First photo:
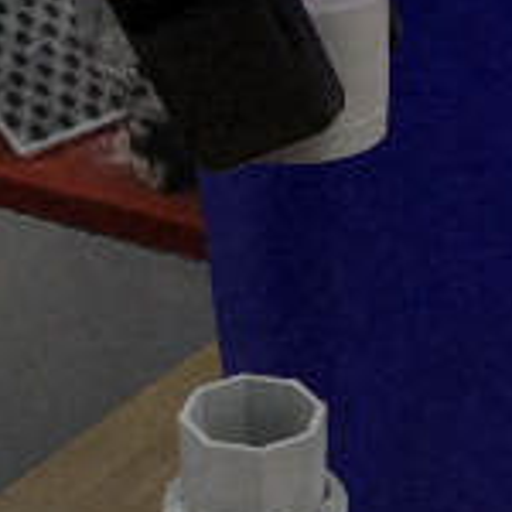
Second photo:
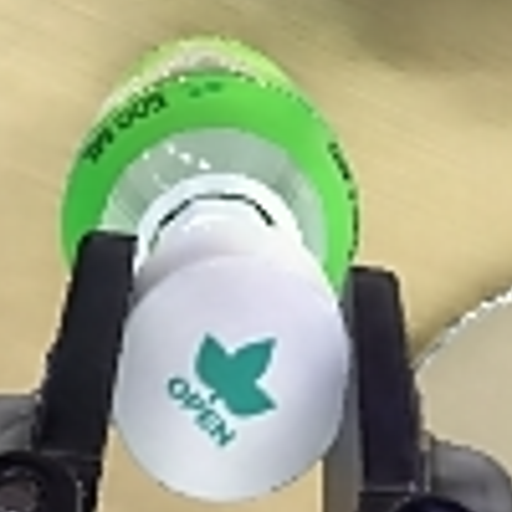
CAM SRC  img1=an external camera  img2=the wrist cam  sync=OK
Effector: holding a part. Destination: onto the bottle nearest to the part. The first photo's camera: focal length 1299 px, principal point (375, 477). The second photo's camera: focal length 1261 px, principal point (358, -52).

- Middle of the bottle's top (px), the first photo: (252, 411)
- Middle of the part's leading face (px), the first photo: (283, 127)
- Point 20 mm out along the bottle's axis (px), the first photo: (249, 304)
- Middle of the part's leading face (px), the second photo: (227, 329)
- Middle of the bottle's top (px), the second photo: (219, 283)
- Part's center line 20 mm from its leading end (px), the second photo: (231, 376)
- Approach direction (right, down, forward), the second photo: [-0.13, 0.02, 0.99]
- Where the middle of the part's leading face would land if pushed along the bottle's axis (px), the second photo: (219, 250)
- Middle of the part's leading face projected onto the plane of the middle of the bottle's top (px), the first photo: (286, 413)
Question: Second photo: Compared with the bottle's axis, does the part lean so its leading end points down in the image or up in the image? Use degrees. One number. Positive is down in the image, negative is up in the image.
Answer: 0
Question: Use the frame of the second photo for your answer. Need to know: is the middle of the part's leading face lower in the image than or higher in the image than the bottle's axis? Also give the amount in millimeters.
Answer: Higher, 6 mm
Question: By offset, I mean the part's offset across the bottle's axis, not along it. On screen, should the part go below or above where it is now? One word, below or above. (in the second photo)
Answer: below
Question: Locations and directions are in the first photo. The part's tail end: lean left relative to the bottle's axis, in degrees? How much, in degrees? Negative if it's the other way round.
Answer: 0
